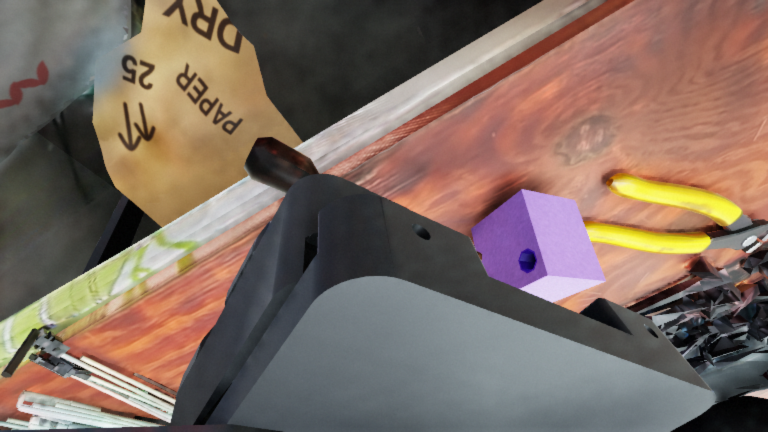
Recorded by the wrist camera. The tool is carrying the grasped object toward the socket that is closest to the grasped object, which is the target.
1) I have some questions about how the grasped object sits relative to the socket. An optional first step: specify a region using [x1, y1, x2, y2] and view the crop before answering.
[440, 190, 550, 300]
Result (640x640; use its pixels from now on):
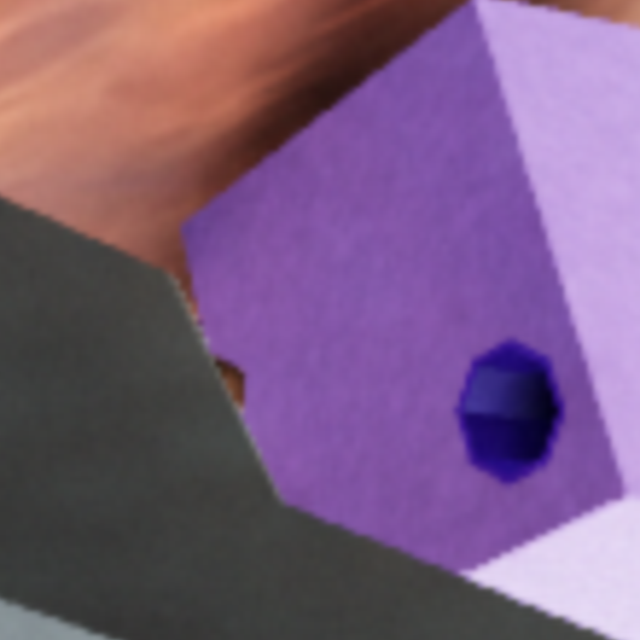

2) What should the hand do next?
Swing the grasped object's rear end 17 degrees toward the bottom of the picture and 3 degrees nearer to the camera, pivoting on its leading end. Shift the grasped object 2 mm toward the top of the picture. Then guide it straight in.
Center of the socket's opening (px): (509, 411)
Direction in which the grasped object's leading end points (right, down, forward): [0.86, 0.41, 0.30]
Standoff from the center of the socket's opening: 28 mm
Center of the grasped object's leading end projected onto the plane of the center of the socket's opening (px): (502, 439)
